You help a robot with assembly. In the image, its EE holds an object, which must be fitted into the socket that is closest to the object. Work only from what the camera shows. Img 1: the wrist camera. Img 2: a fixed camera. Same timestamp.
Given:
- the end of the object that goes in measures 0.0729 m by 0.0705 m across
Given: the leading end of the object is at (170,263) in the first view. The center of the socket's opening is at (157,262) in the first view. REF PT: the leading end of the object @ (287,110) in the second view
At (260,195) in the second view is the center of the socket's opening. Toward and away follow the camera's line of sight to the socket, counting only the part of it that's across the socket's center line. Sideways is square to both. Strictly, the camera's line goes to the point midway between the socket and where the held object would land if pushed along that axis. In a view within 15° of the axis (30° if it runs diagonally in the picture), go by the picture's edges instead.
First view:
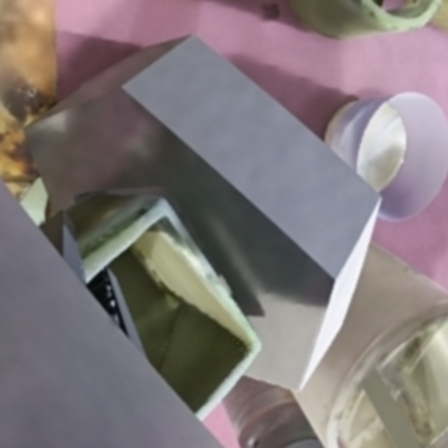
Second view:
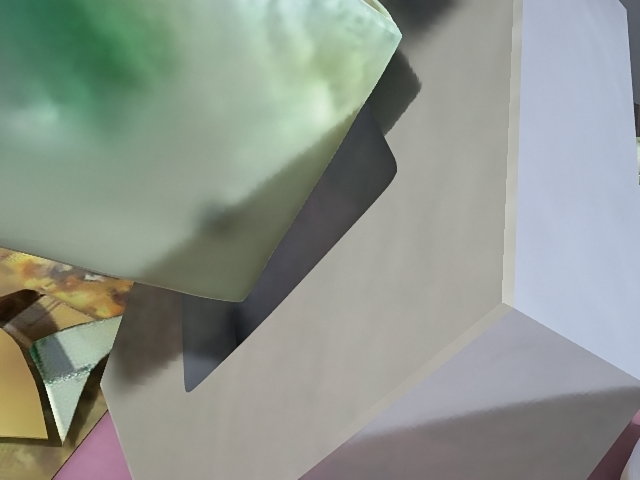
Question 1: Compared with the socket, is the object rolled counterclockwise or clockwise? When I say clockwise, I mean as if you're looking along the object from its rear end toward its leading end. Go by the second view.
Counterclockwise
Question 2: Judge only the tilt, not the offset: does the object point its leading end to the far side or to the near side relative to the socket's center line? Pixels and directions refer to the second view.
Near side
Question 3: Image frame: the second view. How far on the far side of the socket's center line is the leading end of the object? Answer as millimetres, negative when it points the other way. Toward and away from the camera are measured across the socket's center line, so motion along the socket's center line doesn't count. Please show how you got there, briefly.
The second view: leading end at (287,110), socket at (260,195)
The first view: leading end at (170,263), socket at (157,262)
Let g be the gap along the axis, d the offset away from the second view's camera, and s the offset downward in the second view
s ≈ -21.1 mm
In the second view it looks 3.8 mm out along the axis: 0.91 g + 0.41 d + 0.03 s = 3.8
In the first view it looks 3.9 mm across the axis (right is positive): -1.0 d - 0.1 s = 3.9
Solving: g = 5.7 mm, d = -1.8 mm
Answer: -1.8
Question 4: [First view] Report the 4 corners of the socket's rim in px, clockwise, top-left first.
(68,192), (167,185), (259,339), (150,311)
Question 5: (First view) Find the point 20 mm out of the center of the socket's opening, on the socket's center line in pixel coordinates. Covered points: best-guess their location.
(125,295)
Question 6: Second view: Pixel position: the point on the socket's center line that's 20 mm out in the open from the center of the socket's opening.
(191,157)
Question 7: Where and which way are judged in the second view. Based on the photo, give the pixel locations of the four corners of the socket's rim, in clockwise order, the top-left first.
(327,18), (404,178), (181,404), (182,204)
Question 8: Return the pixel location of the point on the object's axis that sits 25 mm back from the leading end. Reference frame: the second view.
(189,68)
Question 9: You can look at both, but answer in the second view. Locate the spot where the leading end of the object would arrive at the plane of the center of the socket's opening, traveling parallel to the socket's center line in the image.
(305,122)
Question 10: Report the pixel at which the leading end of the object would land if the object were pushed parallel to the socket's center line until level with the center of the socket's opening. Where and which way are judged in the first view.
(180,253)
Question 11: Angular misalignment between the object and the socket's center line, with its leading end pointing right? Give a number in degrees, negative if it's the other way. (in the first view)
3
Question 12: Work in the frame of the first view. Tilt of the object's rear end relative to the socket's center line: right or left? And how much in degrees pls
3° left
